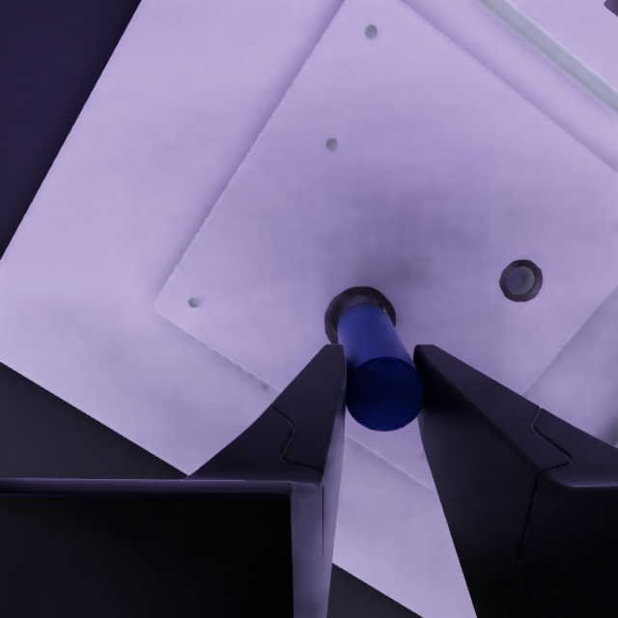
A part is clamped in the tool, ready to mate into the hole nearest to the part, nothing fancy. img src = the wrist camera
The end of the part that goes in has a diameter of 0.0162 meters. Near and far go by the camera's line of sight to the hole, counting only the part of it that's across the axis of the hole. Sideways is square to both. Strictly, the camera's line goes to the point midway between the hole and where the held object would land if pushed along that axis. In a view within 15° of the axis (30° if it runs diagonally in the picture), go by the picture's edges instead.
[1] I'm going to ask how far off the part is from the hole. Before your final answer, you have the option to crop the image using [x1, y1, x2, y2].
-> [280, 260, 450, 430]
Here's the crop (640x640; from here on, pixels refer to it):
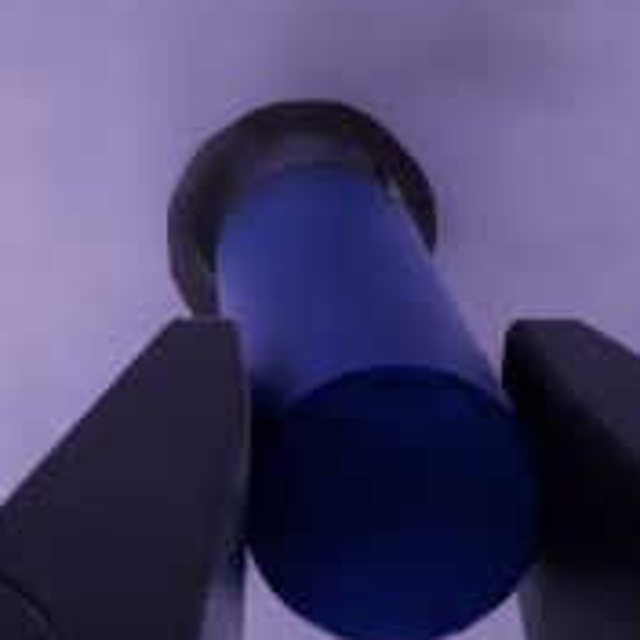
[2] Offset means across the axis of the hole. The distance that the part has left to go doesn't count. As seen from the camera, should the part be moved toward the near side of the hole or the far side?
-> near
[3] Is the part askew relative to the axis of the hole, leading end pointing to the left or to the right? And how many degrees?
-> Right, 1°
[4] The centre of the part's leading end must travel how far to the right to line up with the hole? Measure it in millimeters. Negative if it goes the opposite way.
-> -0.6
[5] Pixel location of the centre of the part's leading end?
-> [316, 258]
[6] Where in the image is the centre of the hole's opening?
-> [301, 236]
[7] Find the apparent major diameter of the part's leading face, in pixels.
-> 203 px
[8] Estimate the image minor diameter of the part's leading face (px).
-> 193 px
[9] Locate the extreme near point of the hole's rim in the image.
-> [265, 138]
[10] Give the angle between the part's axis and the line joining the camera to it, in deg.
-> 16°
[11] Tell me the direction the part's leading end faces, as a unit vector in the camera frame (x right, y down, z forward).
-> [0.03, -0.23, 0.97]
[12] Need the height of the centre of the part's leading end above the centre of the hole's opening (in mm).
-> 2.0 mm
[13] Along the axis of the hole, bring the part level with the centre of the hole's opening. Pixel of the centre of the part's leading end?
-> [314, 251]
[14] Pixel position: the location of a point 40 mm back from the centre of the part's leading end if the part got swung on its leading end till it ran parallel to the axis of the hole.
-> [385, 441]
